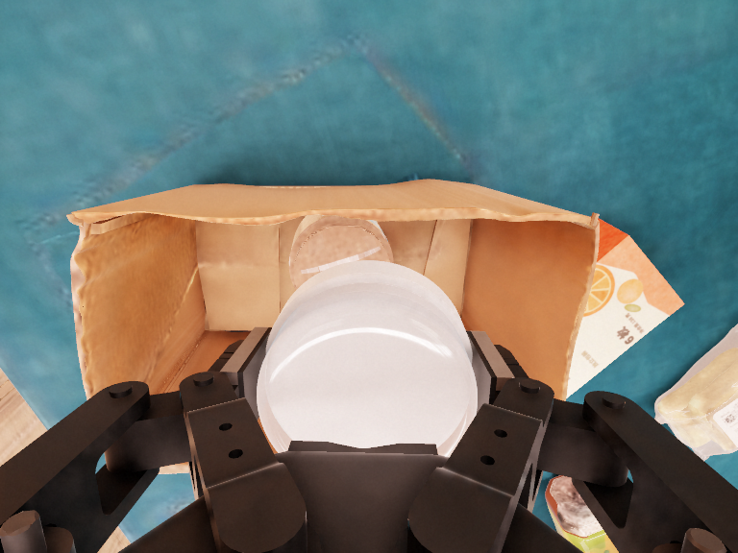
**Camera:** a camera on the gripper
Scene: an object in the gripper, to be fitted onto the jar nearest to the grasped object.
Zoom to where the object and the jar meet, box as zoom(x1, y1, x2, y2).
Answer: zoom(180, 90, 600, 510)
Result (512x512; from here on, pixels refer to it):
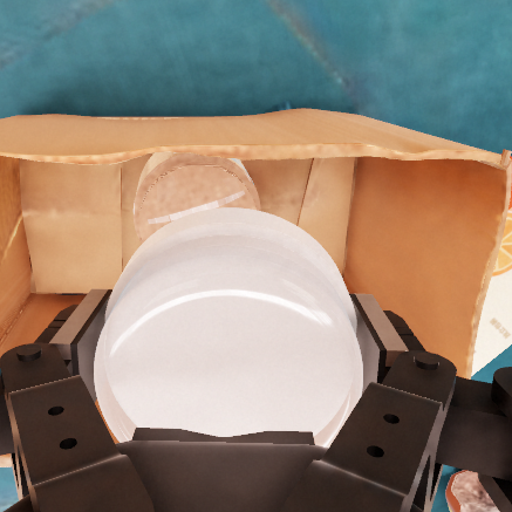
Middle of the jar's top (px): [199, 224]
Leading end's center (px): [231, 318]
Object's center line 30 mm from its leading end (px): [227, 378]
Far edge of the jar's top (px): [208, 277]
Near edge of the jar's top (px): [188, 166]
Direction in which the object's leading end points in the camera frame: [0.03, -0.33, 0.94]
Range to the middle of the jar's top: 25.9 cm
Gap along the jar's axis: 110 mm
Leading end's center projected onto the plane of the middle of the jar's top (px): [207, 206]
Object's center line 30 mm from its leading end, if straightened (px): [244, 381]
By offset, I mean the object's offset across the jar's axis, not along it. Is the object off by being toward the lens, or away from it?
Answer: Toward the lens, 9 mm.
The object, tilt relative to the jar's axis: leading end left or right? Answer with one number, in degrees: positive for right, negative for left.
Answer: 7.7
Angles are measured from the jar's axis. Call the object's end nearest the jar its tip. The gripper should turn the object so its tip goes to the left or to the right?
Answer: So the tip goes to the left.
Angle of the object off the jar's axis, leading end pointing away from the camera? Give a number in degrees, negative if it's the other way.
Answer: 2.6
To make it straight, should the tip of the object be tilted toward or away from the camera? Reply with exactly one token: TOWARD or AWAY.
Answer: TOWARD
